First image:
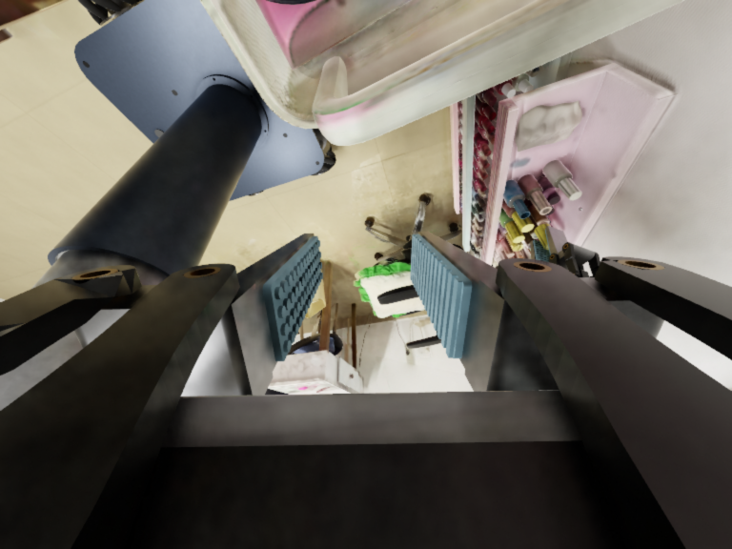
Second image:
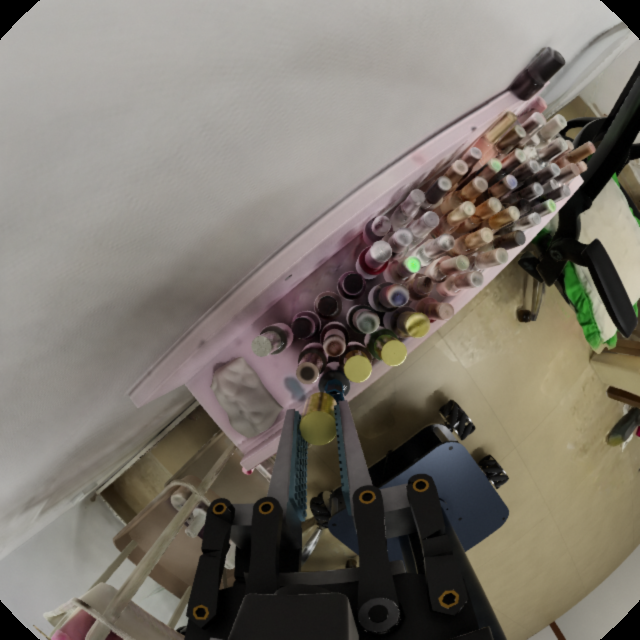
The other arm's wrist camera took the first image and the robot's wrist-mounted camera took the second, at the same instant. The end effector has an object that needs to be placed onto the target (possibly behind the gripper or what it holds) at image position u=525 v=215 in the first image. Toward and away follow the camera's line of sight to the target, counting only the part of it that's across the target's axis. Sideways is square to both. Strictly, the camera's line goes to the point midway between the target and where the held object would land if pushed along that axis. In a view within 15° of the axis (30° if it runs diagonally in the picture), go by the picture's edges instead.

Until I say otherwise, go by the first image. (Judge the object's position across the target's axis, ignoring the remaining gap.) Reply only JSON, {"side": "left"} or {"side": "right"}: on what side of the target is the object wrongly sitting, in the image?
{"side": "right"}
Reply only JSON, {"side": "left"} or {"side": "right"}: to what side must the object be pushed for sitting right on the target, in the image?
{"side": "left"}
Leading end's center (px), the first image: (541, 228)
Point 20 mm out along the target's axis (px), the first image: (530, 223)
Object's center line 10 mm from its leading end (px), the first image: (544, 233)
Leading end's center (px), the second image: (320, 407)
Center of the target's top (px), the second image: (334, 399)
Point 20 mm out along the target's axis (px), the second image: (333, 407)
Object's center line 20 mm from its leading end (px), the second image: (319, 418)
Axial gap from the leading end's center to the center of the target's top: 35.8 mm
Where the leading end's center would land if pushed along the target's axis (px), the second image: (323, 391)
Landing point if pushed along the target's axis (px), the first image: (532, 212)
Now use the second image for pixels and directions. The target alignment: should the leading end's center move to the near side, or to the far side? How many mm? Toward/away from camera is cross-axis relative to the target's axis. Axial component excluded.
5.2 mm to the far side
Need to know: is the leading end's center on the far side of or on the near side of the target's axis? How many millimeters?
5.2 mm to the near side
